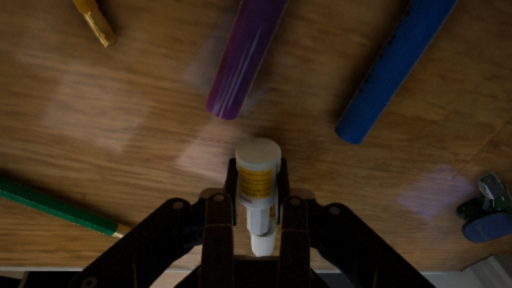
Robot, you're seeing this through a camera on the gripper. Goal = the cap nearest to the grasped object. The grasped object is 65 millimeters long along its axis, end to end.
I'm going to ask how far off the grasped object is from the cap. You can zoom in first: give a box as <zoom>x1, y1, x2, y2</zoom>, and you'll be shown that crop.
<zoom>200, 150, 320, 270</zoom>
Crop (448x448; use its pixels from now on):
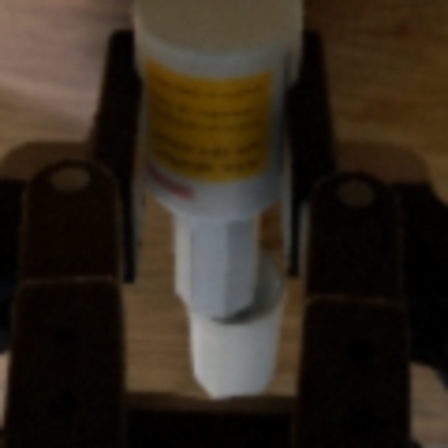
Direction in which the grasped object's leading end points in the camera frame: [0.00, 0.81, 0.58]
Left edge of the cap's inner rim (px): (192,279)
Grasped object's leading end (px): (216,285)
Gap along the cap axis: 8 mm
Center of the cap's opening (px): (235,280)

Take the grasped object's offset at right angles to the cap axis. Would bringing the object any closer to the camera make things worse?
Yes
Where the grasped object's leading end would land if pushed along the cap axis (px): (216,312)

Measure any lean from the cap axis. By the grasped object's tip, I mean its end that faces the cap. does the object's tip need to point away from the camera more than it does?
yes

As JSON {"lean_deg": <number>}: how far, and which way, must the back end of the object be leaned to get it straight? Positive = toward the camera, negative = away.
{"lean_deg": 5}
